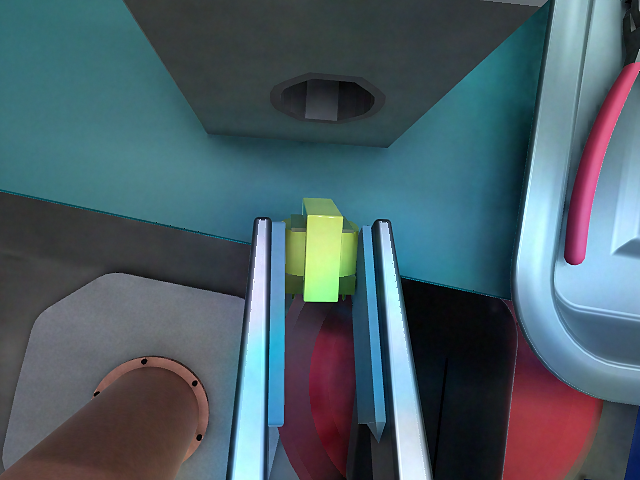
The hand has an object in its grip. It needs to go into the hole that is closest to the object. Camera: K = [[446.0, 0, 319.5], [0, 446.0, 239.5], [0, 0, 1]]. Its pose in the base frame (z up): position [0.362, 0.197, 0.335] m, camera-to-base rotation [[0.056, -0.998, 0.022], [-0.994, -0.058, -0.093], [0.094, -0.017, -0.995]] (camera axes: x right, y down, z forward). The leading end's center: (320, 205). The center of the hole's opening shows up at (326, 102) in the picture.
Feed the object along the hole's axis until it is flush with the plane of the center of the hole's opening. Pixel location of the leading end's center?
(326, 105)
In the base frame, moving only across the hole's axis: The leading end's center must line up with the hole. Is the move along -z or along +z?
+z
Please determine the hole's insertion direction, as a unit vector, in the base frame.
[1.00, 0.00, 0.00]
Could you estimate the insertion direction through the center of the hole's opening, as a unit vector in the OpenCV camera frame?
[0.06, -1.00, 0.02]
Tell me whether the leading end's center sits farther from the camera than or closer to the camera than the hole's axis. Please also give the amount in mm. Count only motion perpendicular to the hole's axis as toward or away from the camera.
Farther, 2 mm
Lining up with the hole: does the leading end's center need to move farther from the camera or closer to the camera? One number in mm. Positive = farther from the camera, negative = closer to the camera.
-2
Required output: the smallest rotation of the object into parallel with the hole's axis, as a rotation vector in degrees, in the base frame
[0, 15, -2]
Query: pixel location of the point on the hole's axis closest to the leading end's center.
(321, 204)
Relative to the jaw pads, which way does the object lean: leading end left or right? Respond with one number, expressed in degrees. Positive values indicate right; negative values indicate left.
1
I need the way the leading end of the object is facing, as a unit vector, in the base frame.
[0.97, 0.03, 0.26]
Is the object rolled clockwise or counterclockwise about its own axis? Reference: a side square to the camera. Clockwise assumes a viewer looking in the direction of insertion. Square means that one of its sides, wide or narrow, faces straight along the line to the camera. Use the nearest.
Clockwise
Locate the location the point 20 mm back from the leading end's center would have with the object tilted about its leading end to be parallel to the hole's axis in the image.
(316, 286)
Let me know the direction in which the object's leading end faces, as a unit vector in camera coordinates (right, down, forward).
[0.05, -0.97, -0.24]
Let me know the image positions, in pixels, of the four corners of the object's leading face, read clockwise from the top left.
(302, 197), (331, 198), (343, 216), (307, 214)
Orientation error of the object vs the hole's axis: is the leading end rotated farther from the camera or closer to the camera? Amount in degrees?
Closer, 15°
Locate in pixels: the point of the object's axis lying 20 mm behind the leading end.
(316, 282)
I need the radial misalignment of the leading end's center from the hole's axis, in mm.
2 mm
